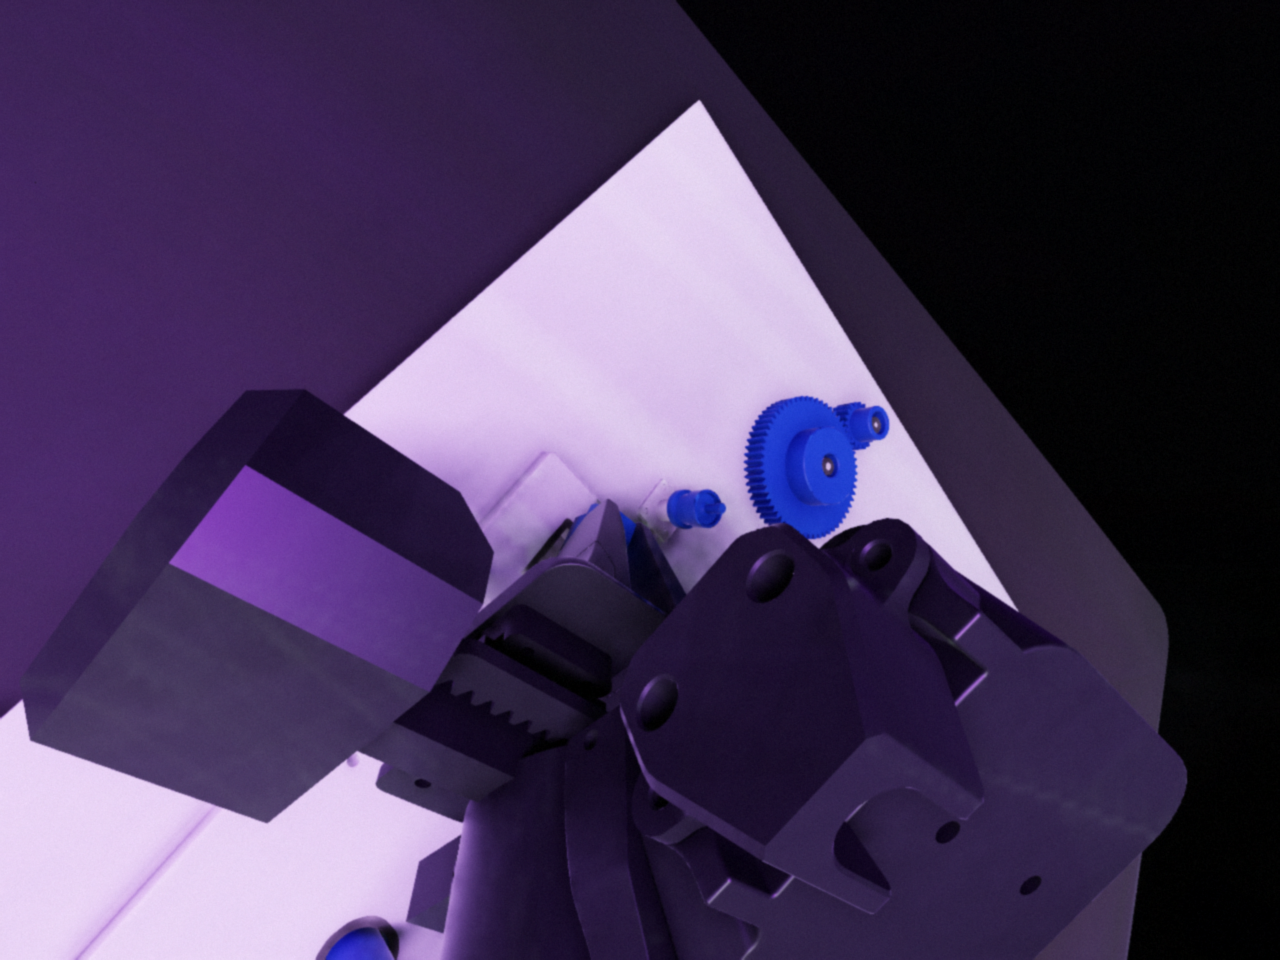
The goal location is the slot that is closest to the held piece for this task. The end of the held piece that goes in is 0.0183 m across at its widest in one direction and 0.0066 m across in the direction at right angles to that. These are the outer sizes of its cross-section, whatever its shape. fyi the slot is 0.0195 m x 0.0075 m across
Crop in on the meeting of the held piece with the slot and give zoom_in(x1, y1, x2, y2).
zoom_in(470, 480, 620, 630)
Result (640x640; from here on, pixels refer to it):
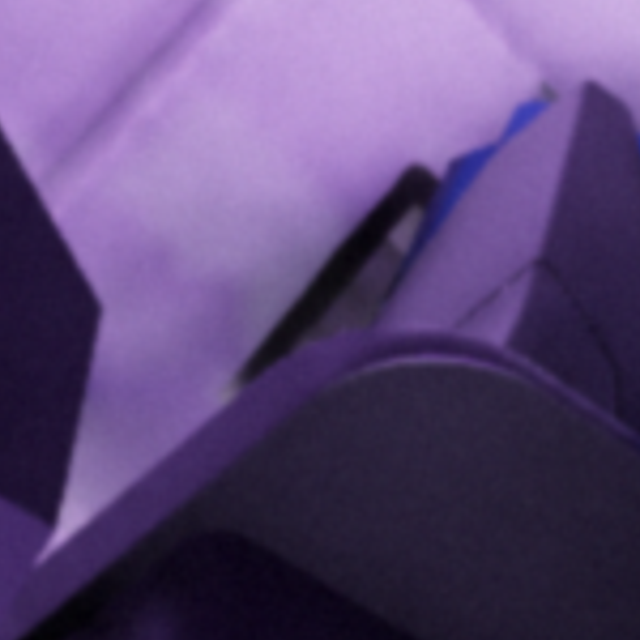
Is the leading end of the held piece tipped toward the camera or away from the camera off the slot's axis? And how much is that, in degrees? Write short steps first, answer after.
Leading end at (436, 279)
10 mm back along its center line: (513, 256)
If it were straight, that would be at (504, 282)
The difference has a component of 8.4 px away from the camera
At about 11.87 px/mm, that's 8.4 / 11.87 = 0.7 mm
Its tail end leans asin(0.7 / 10) = 4° that way, so its leading end points toward the camera
Final answer: 4 deg toward
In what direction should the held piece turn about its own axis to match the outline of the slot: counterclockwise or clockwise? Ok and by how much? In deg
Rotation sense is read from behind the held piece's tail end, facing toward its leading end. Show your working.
Across its leading end, its midline runs from (404, 255) to (469, 303)
Matched to the slot, that would run from (407, 250) to (466, 308)
So it's rolled about 9° counterclockwise
Final answer: 9 deg clockwise
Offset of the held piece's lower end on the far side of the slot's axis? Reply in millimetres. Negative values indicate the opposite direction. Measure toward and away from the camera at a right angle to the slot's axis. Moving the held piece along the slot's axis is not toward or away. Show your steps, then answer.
Leading end at (436, 279), slot at (372, 326)
Gap along the axis ≈ 5.7 mm
Pushed straight in, it lands at (400, 278)
Its miss has a component of 25.5 px away from the camera
Scale that way ≈ 11.56 px/mm
Offset = 25.5 / 11.56 = 2.2 mm
Final answer: +2.2
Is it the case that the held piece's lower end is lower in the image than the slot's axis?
no
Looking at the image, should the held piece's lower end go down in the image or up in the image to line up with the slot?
down
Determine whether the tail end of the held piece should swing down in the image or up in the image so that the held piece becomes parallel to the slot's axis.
down
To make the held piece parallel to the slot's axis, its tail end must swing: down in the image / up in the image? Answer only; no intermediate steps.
down
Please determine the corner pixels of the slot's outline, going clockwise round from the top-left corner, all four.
(416, 199), (478, 264), (325, 457), (259, 392)
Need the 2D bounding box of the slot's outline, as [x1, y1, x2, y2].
[259, 199, 478, 457]
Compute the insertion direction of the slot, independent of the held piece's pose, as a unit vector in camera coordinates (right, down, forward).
[-0.57, 0.06, 0.82]
